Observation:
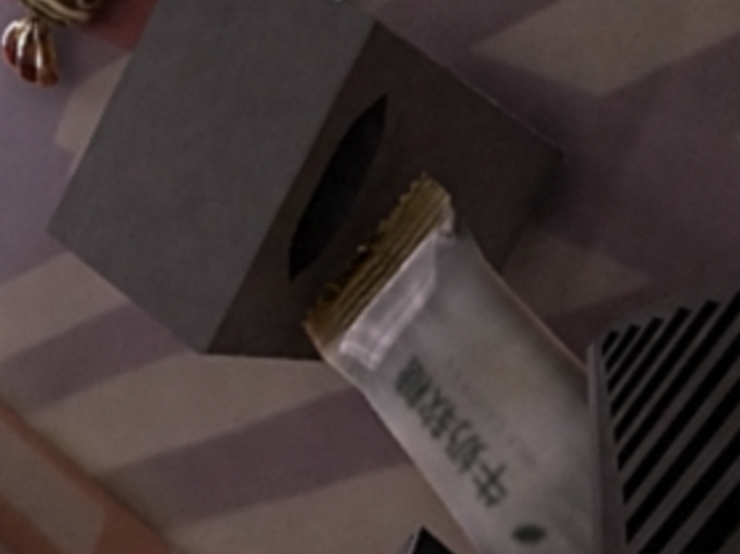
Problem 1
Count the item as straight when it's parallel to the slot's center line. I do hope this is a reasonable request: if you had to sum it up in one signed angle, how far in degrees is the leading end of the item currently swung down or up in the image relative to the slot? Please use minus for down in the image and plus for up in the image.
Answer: +14.8°
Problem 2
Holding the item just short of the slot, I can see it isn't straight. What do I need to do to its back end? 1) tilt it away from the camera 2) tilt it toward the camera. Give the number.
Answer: 1
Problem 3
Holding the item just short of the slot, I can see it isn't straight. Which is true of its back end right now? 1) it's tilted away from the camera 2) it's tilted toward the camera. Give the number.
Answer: 2
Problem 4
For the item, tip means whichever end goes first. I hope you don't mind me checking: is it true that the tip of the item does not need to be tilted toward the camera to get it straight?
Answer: No
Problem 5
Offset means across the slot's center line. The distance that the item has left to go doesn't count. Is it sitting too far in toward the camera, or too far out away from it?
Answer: Too far out away from it
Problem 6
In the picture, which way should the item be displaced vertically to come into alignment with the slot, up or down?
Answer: Up
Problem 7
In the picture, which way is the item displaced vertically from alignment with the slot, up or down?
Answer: Down
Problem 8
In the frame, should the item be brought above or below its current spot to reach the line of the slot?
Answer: Above
